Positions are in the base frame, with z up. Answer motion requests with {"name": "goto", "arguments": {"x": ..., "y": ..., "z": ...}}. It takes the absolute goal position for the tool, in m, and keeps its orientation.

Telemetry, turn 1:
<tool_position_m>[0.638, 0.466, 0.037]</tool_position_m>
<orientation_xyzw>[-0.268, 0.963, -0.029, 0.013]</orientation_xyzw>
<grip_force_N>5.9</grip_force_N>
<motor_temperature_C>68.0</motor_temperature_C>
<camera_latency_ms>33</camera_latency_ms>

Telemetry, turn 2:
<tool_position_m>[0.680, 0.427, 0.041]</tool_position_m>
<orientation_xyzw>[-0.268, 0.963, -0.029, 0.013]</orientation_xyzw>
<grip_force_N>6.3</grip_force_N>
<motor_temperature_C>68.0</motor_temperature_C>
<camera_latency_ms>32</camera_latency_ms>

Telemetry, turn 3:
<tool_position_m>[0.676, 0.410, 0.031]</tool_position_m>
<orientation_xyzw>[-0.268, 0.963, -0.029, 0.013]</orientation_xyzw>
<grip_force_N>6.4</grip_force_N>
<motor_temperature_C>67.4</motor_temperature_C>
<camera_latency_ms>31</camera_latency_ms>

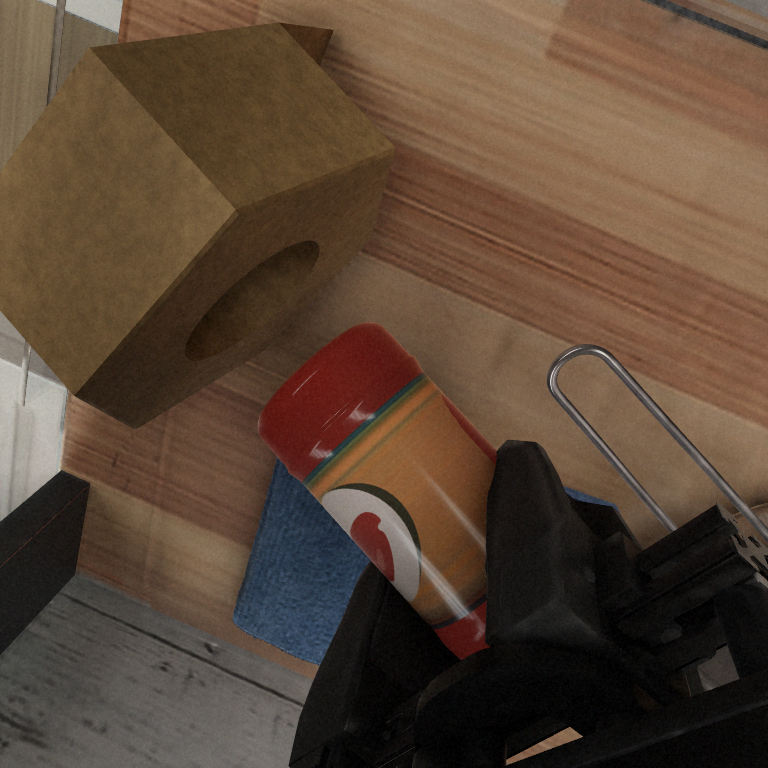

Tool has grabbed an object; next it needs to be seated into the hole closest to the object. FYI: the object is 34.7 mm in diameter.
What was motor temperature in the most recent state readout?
67.4 C

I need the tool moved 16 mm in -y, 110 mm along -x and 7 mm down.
{"name": "goto", "arguments": {"x": 0.566, "y": 0.394, "z": 0.024}}

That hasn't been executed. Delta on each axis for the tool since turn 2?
[-0.004, -0.017, -0.010]
